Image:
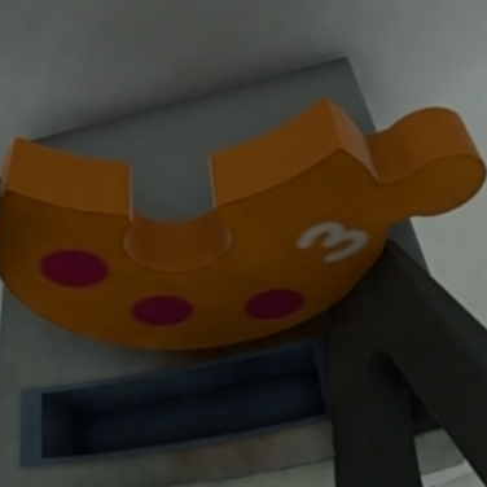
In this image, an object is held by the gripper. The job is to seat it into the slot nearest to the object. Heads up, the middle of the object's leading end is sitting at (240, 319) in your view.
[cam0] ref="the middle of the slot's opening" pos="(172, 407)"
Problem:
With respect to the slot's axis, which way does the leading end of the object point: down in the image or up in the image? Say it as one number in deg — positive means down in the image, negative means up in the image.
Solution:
1
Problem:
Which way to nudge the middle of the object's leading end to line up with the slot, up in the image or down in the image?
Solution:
Down
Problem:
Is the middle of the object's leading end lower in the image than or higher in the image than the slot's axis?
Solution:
Higher
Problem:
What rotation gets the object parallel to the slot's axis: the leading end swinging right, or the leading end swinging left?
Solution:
Left
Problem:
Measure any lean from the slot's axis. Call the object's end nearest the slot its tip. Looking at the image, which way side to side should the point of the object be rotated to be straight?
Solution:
Left
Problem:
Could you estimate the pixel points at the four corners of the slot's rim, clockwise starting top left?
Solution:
(41, 393), (311, 343), (327, 413), (41, 459)
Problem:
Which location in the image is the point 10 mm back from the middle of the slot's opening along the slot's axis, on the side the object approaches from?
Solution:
(149, 386)
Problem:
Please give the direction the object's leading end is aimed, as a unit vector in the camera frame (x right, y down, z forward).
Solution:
[0.24, 0.70, 0.67]
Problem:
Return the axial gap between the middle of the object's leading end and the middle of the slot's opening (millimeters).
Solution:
2.2 mm
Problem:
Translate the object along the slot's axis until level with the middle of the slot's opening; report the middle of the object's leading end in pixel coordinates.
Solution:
(243, 325)
